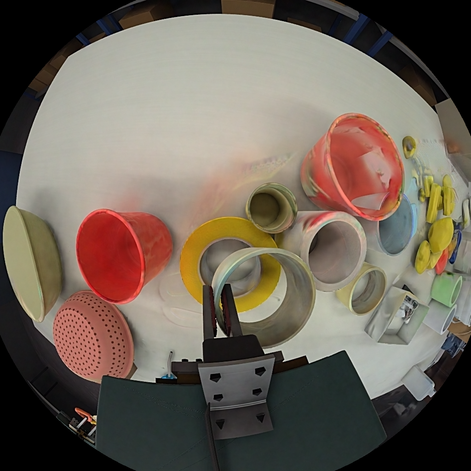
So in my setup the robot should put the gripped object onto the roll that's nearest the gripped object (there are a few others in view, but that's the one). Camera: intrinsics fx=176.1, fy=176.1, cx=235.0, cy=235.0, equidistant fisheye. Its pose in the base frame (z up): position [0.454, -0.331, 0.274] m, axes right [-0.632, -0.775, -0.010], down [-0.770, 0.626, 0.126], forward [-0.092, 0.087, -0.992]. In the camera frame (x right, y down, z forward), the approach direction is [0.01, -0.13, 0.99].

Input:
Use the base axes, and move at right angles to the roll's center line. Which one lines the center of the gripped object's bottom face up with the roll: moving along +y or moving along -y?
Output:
+y
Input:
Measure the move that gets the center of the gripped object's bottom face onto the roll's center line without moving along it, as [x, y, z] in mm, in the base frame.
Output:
[24.2, 14.8, 0.0]
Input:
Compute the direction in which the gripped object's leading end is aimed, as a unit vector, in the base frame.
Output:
[-0.03, 0.26, -0.97]
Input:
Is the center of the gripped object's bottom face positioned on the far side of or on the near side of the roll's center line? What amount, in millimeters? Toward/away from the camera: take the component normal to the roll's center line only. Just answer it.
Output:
11 mm to the far side
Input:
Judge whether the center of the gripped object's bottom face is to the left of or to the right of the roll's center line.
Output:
Right
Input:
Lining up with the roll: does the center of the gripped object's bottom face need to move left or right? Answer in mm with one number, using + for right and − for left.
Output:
-26
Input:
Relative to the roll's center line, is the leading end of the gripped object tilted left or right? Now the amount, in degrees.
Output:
11° left
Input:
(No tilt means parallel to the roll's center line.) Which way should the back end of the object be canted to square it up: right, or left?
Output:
It should be canted left.
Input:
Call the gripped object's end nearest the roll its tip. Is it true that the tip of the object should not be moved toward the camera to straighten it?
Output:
No
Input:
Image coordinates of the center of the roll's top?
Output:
(229, 269)
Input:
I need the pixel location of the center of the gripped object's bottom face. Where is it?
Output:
(253, 288)
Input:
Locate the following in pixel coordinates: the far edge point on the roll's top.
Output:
(232, 313)
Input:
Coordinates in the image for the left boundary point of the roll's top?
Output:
(179, 270)
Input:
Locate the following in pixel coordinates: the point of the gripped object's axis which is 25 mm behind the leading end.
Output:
(259, 294)
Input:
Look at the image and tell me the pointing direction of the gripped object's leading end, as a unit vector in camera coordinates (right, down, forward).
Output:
[-0.17, 0.06, 0.98]
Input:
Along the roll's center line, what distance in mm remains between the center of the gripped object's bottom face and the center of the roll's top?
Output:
Hard to tell at this size: probably 27 to 51 mm. A closer look would help.
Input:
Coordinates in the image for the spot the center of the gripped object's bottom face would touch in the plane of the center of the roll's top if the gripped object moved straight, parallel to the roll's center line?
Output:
(250, 276)
